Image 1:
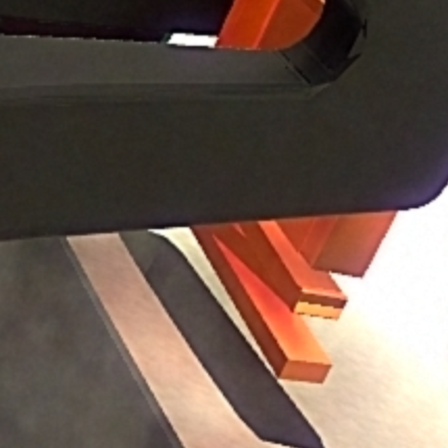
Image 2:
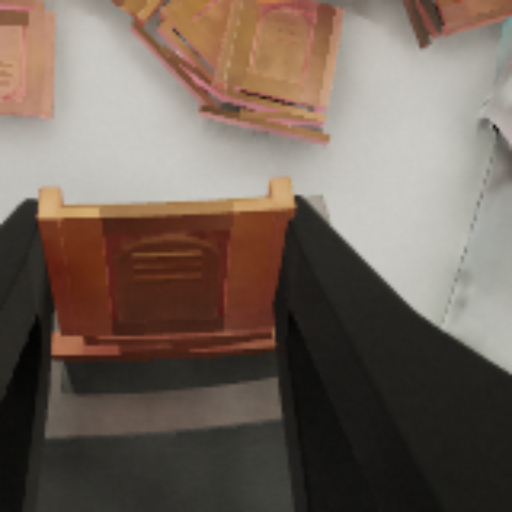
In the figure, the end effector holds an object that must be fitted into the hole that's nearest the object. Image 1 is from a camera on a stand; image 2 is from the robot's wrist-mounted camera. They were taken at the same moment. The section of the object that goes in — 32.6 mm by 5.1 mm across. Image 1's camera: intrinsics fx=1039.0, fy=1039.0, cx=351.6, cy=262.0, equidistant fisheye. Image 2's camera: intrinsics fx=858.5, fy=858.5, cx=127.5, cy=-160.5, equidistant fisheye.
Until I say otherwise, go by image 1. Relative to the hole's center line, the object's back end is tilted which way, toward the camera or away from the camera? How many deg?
toward, 10°

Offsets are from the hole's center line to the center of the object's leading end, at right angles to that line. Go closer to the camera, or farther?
Closer.

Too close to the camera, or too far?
Too far.

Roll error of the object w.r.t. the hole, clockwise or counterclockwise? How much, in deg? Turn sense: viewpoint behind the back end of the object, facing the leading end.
clockwise, 1°

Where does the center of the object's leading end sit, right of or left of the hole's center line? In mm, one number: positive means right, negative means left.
-0.9

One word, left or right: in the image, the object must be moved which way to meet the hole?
right

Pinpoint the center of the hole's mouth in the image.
(203, 320)

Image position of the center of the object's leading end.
(226, 261)

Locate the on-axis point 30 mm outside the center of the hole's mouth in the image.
(387, 14)

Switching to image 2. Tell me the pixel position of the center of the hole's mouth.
(183, 367)

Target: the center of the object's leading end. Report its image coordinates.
(167, 347)

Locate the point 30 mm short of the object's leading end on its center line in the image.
(166, 230)

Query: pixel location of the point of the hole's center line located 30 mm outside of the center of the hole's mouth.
(161, 230)

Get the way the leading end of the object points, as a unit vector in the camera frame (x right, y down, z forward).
[0.04, 0.88, 0.47]

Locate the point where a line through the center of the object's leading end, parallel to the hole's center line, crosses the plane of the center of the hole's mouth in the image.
(171, 367)

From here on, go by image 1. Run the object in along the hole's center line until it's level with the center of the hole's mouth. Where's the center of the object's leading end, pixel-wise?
(197, 310)

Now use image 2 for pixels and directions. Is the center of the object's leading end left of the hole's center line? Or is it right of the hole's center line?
left
